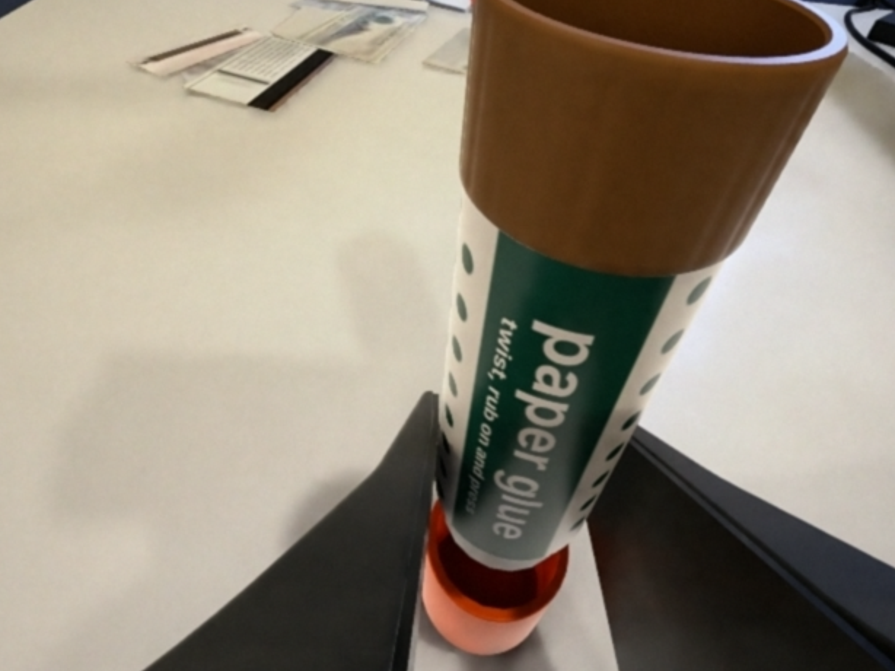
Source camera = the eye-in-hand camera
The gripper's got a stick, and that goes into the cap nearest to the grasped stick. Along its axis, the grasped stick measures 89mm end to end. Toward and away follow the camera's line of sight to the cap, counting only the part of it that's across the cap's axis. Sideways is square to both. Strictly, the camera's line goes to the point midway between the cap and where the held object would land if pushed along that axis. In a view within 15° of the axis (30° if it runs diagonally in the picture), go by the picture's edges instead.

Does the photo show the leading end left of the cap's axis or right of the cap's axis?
left
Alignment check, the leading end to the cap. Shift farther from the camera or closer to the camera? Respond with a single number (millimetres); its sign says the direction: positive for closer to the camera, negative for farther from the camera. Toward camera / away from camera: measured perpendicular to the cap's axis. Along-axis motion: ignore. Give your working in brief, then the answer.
Leading end at (505, 502), cap at (498, 536)
Gap along the axis ≈ 10.8 mm
Pushed straight in, it lands at (497, 525)
Its miss has a component of 9.5 px farther from the camera
Scale that way ≈ 5.09 px/mm
Offset = 9.5 / 5.09 = 1.9 mm
=> 1.9
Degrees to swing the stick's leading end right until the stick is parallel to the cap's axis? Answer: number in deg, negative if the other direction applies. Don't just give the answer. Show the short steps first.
Leading end at (505, 502)
50 mm back along its center line: (557, 324)
If it were straight, that would be at (565, 328)
The difference has a component of 8.1 px left
At about 8.05 px/mm, that's 8.1 / 8.05 = 1.0 mm
Its top leans asin(1.0 / 50) = 1° that way, so its leading end points right
=> -1
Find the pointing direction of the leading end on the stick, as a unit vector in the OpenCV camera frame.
[-0.10, 0.75, 0.65]
